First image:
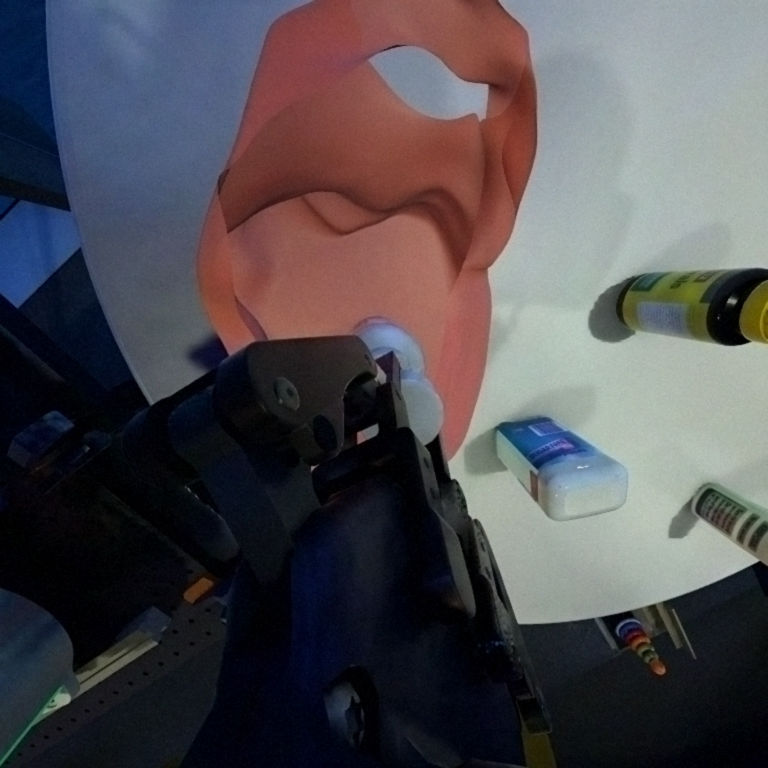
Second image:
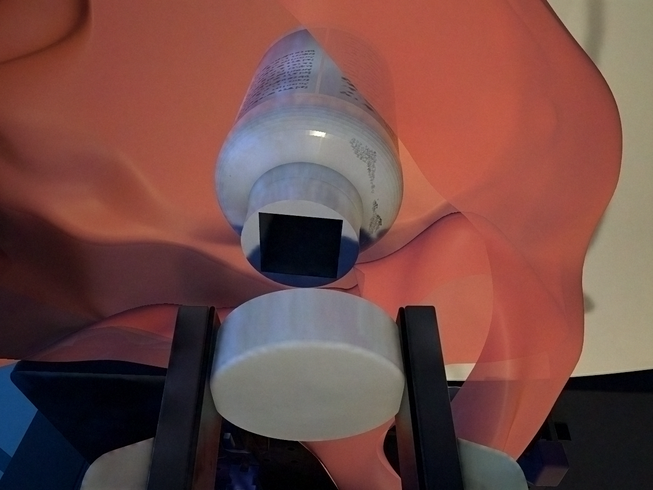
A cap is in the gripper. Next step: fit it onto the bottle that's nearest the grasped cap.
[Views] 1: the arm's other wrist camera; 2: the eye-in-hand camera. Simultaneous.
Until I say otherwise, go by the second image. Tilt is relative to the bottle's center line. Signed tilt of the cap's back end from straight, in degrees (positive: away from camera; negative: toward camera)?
+2°

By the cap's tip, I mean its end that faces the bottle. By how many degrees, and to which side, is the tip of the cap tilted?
5° to the left

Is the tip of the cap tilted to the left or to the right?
The tip is tilted to the left.

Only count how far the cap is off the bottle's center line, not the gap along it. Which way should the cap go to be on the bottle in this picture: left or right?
left

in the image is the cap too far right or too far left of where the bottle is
too far right
